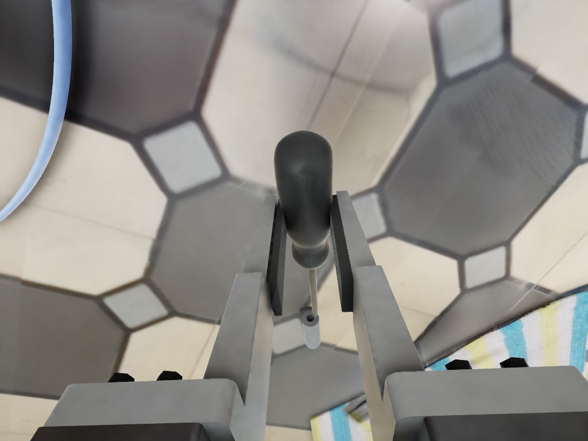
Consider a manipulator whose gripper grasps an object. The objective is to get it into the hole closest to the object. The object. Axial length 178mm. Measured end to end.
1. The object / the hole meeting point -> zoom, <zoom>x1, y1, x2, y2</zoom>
<zoom>260, 270, 360, 370</zoom>
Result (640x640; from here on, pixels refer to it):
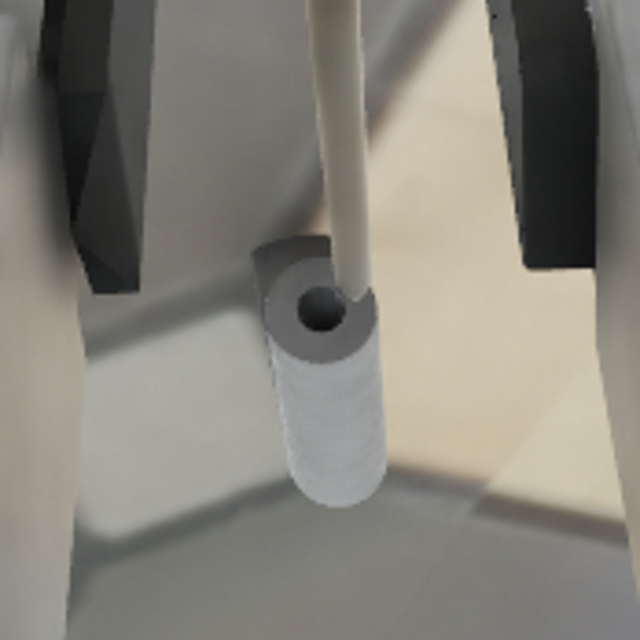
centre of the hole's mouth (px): (321, 309)
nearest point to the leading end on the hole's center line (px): (319, 296)
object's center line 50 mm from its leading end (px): (344, 156)
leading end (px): (355, 295)
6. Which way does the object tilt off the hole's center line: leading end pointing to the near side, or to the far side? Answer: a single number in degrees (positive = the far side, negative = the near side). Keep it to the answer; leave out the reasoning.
9
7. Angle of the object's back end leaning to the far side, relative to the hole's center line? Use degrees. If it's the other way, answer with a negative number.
-9
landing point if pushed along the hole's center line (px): (356, 308)
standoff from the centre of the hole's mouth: 3.6 mm
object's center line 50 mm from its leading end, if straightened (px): (337, 80)
